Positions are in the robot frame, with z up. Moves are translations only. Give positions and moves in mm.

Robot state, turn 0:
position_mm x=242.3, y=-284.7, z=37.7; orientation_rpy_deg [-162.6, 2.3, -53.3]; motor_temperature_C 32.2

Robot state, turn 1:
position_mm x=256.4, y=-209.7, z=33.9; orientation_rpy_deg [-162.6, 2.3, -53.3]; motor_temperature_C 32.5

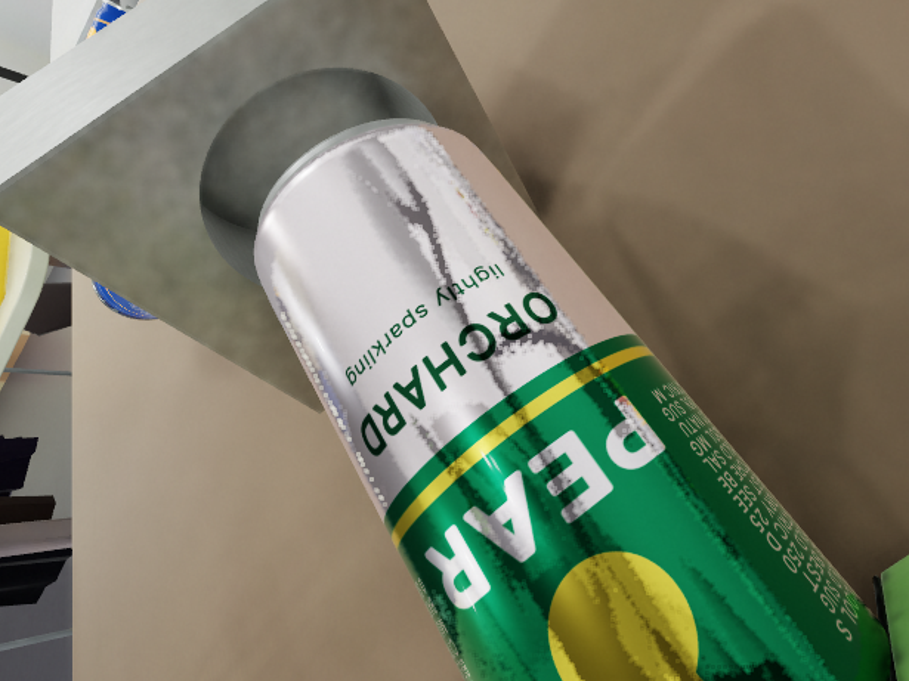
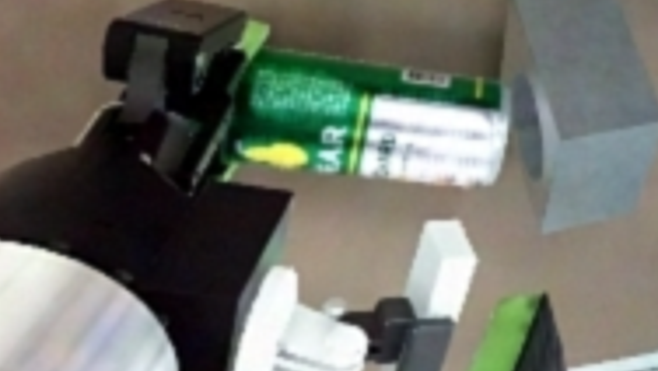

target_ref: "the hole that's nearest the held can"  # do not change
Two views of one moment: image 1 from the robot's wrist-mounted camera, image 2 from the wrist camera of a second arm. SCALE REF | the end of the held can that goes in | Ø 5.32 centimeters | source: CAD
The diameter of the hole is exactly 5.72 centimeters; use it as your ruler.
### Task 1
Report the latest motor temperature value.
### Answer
32.5 C
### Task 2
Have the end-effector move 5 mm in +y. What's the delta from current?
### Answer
x=0.0, y=5.0, z=0.0
